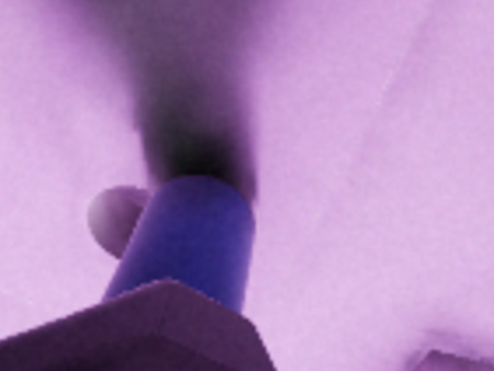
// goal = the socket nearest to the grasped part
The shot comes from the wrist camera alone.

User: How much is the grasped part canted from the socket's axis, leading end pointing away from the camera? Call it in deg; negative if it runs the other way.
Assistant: 15
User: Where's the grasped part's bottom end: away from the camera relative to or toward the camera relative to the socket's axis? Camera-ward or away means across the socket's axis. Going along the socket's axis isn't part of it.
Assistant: Toward
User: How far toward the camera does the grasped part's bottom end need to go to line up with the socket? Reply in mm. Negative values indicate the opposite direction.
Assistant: -11.4
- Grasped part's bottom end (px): [199, 224]
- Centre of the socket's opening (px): [138, 229]
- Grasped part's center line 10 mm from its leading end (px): [188, 259]
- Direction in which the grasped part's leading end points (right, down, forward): [0.18, -0.21, 0.96]
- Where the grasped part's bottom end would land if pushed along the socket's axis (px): [208, 197]
